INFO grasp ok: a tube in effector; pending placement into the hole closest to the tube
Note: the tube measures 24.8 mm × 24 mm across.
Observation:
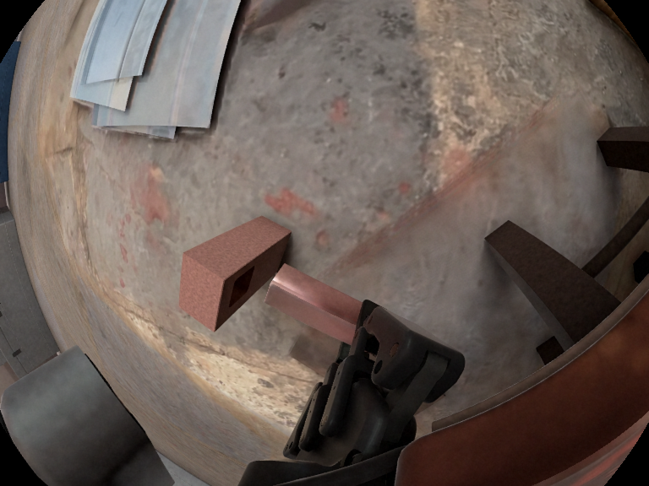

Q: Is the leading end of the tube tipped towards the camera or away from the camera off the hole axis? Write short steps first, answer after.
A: If it were straight, the tube would be seen about 78° from end-on
It's seen about 82° from end-on
Its back end leans 82 - 78 = 4° away from the camera, so its leading end points towards the camera
Answer: towards

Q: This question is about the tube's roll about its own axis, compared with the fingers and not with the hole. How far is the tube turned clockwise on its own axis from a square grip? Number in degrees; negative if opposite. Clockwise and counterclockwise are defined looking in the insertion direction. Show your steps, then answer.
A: Across its leading end, its midline runs from [266, 293] to [281, 272]
Square in the fingers, that would run from [267, 291] to [280, 274]
So it's rolled about 11° counterclockwise
Answer: -11

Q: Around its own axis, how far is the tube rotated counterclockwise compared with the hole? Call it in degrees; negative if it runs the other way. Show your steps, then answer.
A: Across its leading end, its midline runs from [266, 293] to [281, 272]
Matched to the hole, that would run from [267, 291] to [280, 275]
So it's rolled about 11° counterclockwise
Answer: 11

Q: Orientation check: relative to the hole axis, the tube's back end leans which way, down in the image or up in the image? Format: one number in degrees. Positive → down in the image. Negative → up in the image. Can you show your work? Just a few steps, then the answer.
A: Leading end at [274, 282]
50 mm back along its center line: [336, 314]
If it were straight, that would be at [336, 315]
The difference has a component of 1.4 px up in the image
At about 1.41 px/mm, that's 1.4 / 1.41 = 1.0 mm
Its back end leans asin(1.0 / 50) = 1° that way, so its leading end points down in the image
Answer: -1

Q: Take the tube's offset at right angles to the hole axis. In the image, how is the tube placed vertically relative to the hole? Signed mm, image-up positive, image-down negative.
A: +14.1 mm

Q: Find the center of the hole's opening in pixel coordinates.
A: [241, 286]

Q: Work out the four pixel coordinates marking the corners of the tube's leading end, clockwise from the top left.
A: [285, 261], [277, 282], [263, 303], [270, 282]

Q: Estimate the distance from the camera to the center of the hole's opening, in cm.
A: 18.7 cm

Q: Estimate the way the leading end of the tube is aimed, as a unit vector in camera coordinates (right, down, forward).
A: [-0.89, -0.45, 0.03]

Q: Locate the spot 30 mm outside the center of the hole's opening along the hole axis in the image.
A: [277, 307]

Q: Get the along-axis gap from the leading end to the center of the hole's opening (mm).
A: 19.2 mm

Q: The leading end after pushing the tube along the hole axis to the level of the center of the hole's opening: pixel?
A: [252, 270]

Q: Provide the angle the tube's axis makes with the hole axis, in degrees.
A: 4°
